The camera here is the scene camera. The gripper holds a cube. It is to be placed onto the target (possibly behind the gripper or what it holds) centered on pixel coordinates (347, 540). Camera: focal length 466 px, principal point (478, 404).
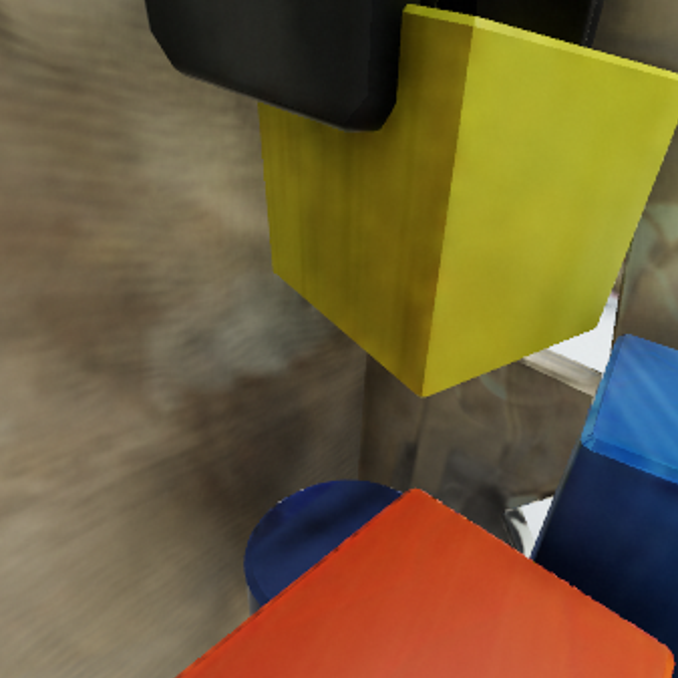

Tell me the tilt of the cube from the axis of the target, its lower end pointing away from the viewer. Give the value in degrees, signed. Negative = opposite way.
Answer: 4.0
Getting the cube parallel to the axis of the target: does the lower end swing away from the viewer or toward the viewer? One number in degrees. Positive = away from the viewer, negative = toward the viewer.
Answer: -4.0
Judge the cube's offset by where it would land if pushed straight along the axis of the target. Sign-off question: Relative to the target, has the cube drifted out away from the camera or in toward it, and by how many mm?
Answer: Out away from the camera, 6 mm
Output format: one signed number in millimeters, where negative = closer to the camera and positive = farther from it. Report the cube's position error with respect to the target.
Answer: 6
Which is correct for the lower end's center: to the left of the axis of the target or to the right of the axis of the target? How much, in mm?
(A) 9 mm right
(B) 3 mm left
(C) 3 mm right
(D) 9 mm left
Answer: A
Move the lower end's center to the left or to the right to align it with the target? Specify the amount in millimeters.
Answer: 9 mm left
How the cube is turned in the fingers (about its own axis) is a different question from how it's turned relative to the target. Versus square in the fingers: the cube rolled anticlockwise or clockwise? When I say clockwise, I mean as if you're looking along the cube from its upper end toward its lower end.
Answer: clockwise
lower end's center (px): (440, 302)
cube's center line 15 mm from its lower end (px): (458, 174)
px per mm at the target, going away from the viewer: 5.3
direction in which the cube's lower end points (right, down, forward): [-0.18, 0.78, 0.60]
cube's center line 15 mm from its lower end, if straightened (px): (461, 172)
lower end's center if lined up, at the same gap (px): (362, 313)
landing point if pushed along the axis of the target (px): (406, 513)
